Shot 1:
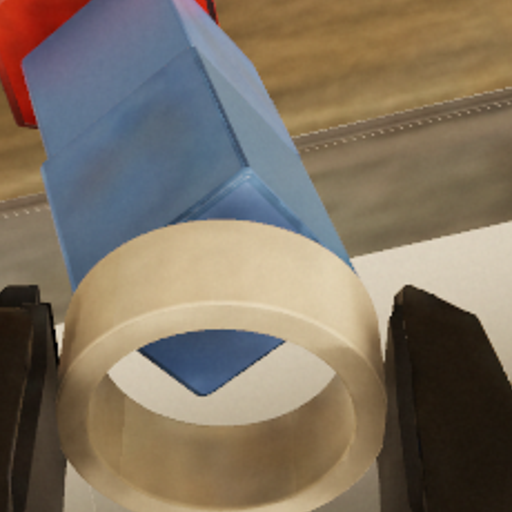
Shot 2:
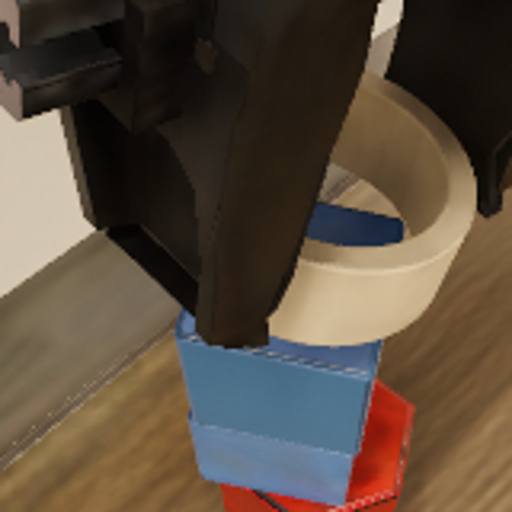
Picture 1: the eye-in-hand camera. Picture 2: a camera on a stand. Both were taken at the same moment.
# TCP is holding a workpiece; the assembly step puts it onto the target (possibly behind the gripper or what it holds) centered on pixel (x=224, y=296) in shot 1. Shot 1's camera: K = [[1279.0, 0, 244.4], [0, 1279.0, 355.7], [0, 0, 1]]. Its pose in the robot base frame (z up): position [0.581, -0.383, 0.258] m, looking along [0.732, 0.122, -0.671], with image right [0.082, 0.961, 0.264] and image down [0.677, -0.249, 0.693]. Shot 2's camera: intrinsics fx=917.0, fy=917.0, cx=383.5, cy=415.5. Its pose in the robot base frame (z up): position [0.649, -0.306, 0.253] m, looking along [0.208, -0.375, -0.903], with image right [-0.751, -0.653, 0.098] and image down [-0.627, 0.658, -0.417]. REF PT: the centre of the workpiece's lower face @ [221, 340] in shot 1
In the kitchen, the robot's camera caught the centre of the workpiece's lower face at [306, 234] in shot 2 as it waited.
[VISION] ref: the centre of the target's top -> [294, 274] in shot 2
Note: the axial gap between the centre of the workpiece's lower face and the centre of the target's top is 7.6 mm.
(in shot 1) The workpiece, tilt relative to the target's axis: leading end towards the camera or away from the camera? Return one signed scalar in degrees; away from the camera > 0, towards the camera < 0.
5

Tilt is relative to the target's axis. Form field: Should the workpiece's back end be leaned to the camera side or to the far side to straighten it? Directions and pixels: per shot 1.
The back end should be leaned 5° to the far side.

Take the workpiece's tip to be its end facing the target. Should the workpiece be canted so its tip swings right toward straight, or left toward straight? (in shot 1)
Left

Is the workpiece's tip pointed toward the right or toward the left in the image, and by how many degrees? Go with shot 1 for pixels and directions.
Toward the right, 14°

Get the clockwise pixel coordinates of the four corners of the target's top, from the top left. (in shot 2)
[222, 176], [409, 216], [373, 380], [168, 337]

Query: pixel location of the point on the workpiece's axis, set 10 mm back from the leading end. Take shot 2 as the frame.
[322, 182]

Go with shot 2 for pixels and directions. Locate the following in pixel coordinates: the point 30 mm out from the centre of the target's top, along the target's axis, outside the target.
[297, 135]

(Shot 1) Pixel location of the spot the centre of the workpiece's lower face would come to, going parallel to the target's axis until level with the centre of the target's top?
[207, 301]

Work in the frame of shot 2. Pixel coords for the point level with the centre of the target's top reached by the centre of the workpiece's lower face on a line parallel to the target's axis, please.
[305, 264]

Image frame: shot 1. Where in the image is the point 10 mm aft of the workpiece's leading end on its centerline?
[221, 396]

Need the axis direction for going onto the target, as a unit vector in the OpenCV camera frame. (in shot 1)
[-0.26, -0.69, 0.67]
